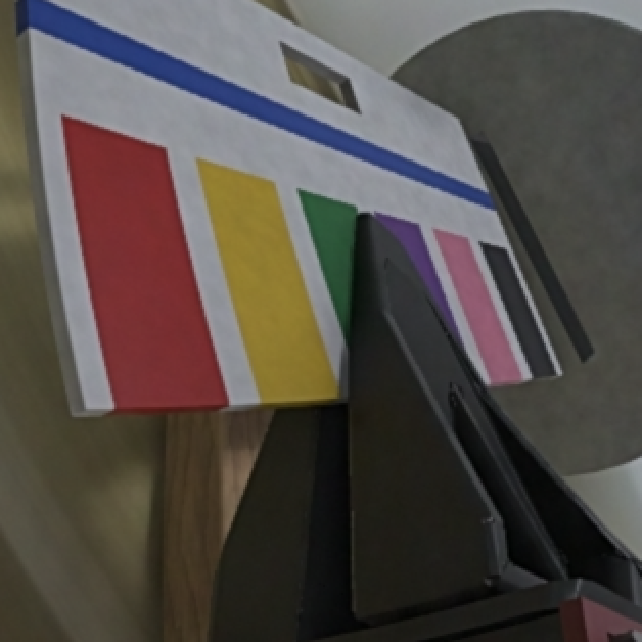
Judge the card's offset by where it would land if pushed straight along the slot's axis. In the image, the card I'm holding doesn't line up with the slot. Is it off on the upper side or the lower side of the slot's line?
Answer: upper

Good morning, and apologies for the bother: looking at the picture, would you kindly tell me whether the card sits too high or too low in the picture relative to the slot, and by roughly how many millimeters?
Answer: Too high, by 2 mm

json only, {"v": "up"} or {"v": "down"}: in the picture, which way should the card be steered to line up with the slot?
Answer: {"v": "down"}

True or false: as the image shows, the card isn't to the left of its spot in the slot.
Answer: True

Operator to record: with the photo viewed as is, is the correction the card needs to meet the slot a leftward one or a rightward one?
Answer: Leftward

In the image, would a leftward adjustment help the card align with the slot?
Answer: Yes

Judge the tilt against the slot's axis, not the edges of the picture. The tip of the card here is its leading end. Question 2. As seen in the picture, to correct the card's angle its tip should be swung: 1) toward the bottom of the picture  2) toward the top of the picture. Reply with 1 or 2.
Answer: 2

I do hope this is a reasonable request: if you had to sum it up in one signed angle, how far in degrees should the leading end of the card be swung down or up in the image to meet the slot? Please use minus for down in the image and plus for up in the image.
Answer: +8°

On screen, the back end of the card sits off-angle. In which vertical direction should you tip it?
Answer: Down

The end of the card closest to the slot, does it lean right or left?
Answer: It leans right.

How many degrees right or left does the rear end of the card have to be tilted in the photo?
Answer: 6° right.

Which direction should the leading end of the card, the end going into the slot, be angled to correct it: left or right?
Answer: left
